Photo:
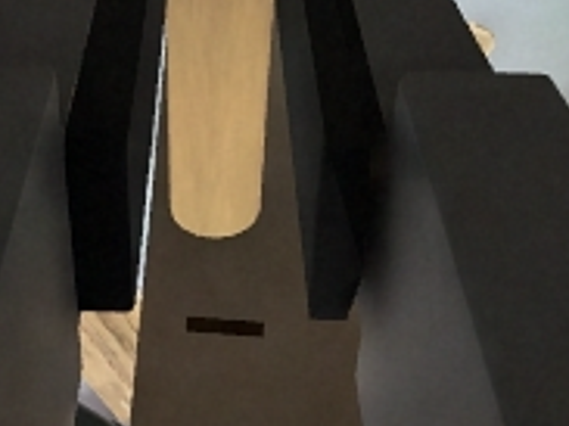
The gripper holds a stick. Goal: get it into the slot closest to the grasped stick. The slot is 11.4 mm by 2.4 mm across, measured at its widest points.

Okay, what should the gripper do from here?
Swing the stick's tail end 5° right, pivoting on its leading end. Shift the stick 3.6 mm right and 4.6 mm to the far side. Then guide it straight in.
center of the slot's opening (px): [225, 326]
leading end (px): [214, 233]
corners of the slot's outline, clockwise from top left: [186, 316], [264, 322], [264, 337], [185, 331]
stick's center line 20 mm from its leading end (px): [216, 117]
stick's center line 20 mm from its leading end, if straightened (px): [232, 118]
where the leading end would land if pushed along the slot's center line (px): [195, 350]
